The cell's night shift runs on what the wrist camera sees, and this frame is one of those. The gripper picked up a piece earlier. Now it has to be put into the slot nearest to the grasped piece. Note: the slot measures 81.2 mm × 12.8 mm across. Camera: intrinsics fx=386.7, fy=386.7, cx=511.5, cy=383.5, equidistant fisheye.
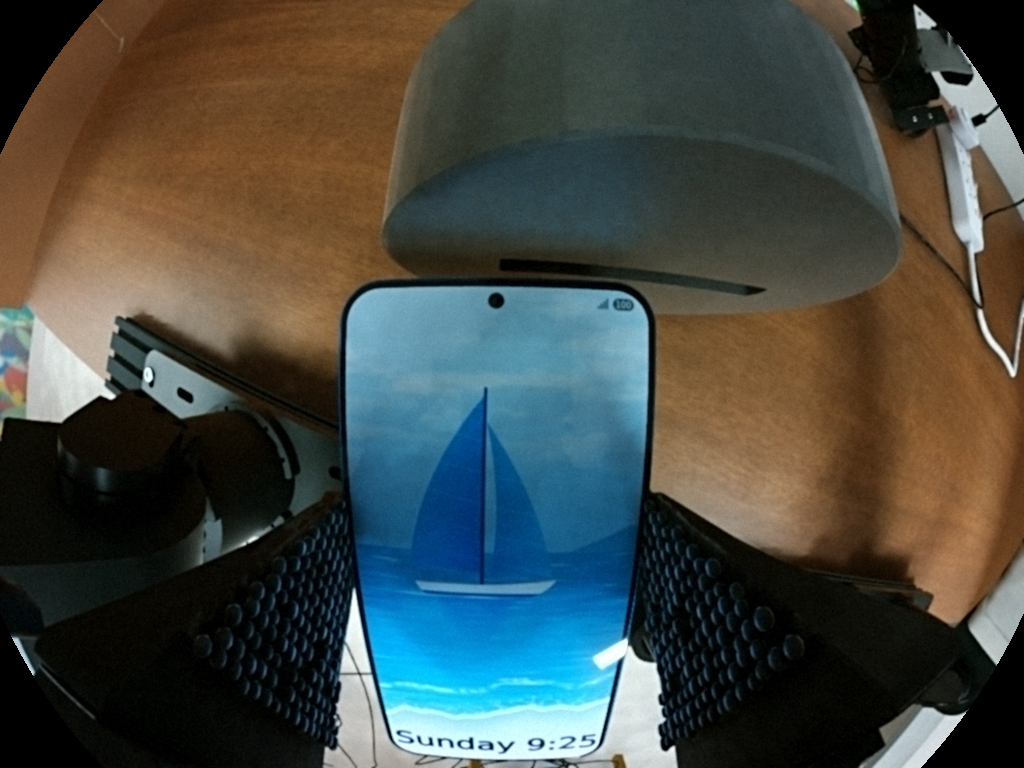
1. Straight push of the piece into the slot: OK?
No. Shift the piece 36.6 mm right and 18.7 mm to the far side. Then guide it straight in.
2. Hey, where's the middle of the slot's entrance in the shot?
(643, 276)
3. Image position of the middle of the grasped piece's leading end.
(501, 279)
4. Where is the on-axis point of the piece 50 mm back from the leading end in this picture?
(495, 487)
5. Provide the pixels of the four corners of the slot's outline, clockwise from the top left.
(498, 258), (770, 289), (748, 296), (499, 270)
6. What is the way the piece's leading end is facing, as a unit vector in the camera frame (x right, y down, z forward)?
[0.03, -1.00, -0.03]
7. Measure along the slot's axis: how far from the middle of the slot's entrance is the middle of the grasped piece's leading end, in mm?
6.8 mm
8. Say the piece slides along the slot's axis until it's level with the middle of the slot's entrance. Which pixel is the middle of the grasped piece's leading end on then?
(503, 252)
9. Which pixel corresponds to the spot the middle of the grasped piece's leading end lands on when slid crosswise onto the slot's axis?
(643, 299)
